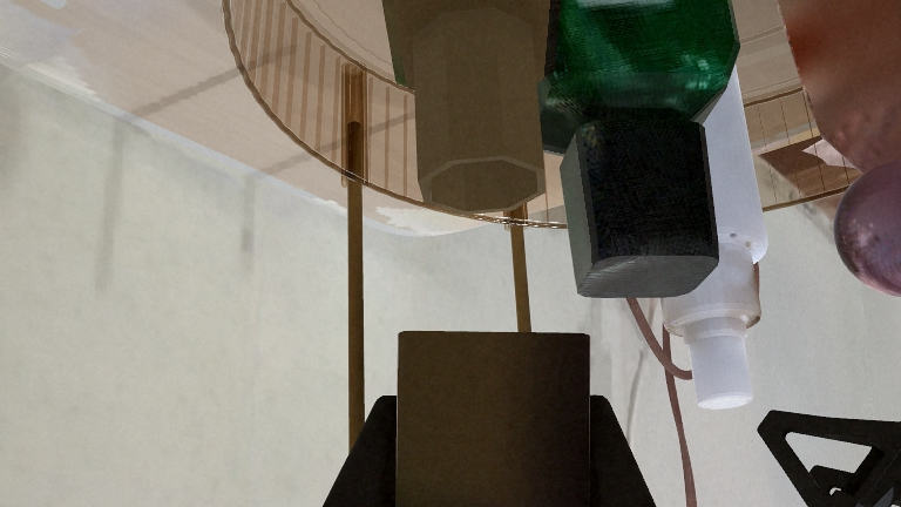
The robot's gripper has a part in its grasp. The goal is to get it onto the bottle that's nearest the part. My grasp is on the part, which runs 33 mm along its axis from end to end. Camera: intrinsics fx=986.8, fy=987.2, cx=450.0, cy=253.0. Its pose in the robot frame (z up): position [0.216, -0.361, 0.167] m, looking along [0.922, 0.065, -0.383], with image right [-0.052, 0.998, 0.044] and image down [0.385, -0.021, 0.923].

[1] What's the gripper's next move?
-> Tilt the part's tail end 4 degrees right, pivoting on its leading end. Shift the part 7.3 mm to the far side. Then push it straight on.

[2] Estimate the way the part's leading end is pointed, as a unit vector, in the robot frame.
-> [0.01, 0.07, -1.00]

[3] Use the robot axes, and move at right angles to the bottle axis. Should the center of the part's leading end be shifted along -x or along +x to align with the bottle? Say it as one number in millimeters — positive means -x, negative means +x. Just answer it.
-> -7.3

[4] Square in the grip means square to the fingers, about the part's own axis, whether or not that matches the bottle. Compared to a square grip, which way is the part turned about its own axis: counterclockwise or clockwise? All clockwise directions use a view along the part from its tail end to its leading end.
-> clockwise

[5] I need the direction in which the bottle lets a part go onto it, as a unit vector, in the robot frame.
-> [0.00, 0.00, -1.00]

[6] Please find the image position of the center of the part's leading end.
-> [493, 364]

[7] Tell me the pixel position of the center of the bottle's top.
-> [482, 187]

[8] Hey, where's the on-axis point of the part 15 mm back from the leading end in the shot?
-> [492, 460]

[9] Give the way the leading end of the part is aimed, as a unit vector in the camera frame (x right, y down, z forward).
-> [0.02, -0.92, 0.40]

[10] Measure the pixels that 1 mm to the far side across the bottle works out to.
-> 2.5

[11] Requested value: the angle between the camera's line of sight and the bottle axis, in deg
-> 64

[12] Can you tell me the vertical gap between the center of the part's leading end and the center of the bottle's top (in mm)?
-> 34.3

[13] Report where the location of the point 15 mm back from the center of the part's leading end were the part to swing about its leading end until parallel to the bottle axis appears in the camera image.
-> [499, 460]

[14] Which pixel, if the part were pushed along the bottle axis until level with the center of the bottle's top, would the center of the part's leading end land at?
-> [480, 167]
